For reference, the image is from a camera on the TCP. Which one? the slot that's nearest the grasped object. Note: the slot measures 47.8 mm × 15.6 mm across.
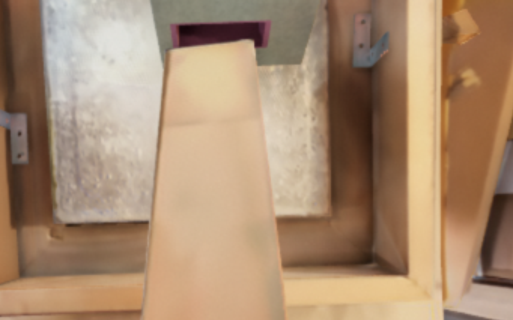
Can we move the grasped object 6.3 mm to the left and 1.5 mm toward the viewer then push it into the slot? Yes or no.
No. That move goes the wrong way. Swing the grasped object's rear end 15 deg away from the viewer, pivoting on its leading end. Turn it 5 deg clockwise, as seen from its rear end. Move the grasped object 6.3 mm to the right and 1.5 mm toward the viewer. Then push it straight in.
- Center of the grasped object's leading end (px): x=210, y=56
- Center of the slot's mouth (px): x=220, y=36
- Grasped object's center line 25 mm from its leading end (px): x=211, y=84
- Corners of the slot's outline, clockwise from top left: x=175, y=25, x=265, y=21, x=262, y=46, x=178, y=49
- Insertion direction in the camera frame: [-0.04, -0.95, 0.30]
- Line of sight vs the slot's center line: 42 deg
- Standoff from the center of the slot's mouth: 12.2 mm
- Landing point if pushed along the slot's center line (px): x=209, y=39
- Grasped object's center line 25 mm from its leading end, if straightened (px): x=211, y=94
